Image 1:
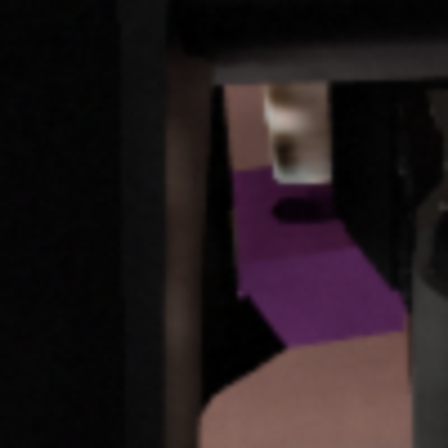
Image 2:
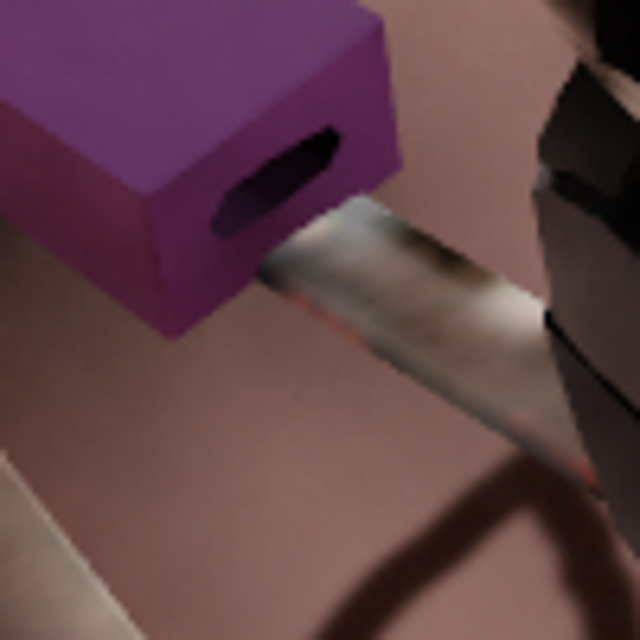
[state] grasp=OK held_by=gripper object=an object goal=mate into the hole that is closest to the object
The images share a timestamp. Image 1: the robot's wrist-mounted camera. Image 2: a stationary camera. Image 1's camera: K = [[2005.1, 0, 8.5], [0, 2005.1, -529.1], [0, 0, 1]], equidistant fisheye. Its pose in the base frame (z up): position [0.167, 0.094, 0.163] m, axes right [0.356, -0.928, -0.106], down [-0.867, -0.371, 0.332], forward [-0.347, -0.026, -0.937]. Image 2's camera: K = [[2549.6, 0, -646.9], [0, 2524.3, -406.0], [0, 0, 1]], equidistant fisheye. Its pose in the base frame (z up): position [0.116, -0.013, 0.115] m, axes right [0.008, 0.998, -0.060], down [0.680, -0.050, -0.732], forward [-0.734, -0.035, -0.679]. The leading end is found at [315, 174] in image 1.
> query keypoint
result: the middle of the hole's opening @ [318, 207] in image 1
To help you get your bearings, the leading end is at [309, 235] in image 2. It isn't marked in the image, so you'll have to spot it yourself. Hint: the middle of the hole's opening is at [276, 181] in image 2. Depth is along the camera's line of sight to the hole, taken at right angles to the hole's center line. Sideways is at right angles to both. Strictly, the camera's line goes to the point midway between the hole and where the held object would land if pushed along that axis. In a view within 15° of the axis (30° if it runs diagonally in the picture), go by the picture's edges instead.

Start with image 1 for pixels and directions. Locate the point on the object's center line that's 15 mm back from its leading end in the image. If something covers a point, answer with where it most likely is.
[311, 101]
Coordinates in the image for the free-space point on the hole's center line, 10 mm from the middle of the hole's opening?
[316, 161]
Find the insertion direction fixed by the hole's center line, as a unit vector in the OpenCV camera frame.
[0.14, 0.75, 0.65]
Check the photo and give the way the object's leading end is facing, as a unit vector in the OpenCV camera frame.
[0.15, 0.75, 0.64]
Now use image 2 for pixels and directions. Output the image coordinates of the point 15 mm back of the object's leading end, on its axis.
[504, 363]
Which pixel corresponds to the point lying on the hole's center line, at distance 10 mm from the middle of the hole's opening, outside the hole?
[403, 262]
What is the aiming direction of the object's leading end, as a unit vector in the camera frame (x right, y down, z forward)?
[-0.42, -0.27, 0.87]
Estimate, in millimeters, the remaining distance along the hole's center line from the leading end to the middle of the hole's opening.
2 mm
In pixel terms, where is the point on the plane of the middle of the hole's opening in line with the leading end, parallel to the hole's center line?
[280, 217]
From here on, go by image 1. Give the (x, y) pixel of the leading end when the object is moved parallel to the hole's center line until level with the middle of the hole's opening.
[316, 185]
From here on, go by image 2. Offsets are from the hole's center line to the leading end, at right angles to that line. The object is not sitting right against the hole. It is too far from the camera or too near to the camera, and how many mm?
Too far from the camera, by 2 mm.
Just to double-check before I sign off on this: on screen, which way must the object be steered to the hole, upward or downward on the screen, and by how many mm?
Upward, 2 mm
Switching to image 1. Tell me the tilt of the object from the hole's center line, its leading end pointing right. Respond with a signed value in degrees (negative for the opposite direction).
0
